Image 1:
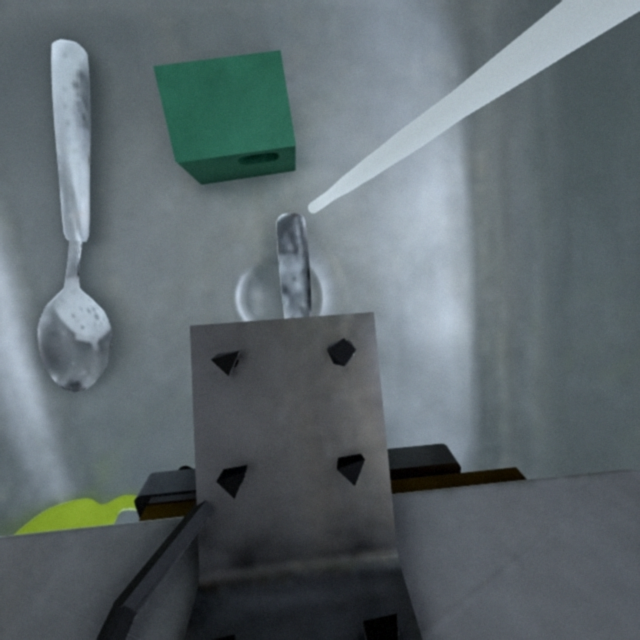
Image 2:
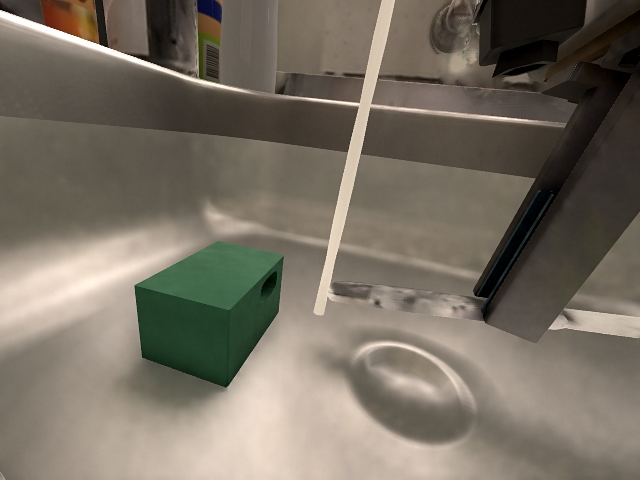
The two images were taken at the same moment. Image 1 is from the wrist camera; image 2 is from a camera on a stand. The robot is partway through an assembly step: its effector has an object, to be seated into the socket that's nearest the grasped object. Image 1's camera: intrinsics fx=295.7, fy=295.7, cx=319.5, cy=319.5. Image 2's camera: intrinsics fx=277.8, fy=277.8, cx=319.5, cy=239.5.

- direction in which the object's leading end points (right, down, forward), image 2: [-0.95, -0.07, 0.32]
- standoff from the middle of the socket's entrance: 2.95 cm
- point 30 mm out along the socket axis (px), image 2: (326, 300)
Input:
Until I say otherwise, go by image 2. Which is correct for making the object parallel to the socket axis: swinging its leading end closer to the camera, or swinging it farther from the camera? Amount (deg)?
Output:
closer, 10°
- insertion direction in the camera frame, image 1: [-0.16, -0.97, -0.18]
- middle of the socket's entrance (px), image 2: (269, 286)
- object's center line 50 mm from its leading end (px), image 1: (297, 307)
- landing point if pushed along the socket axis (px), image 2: (277, 277)
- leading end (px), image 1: (290, 214)
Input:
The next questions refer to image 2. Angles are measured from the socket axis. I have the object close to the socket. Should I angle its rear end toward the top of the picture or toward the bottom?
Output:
Bottom
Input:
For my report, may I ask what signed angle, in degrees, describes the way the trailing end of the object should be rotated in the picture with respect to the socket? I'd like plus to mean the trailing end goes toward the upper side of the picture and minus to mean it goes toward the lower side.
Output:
-5°
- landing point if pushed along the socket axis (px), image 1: (280, 155)
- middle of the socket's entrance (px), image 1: (258, 158)
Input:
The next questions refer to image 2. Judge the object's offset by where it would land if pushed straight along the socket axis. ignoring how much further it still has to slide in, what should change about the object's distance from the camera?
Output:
make it closer
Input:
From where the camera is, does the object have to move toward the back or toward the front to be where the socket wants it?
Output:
front
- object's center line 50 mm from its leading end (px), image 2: (431, 302)
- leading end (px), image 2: (329, 289)
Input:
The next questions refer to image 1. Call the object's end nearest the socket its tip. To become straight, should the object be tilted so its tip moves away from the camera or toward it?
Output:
It should be tilted so its tip moves toward the camera.
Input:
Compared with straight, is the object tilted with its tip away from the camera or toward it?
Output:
It's tilted with its tip away from the camera.
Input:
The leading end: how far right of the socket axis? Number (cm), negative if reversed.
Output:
1.12
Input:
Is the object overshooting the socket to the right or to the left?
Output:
right
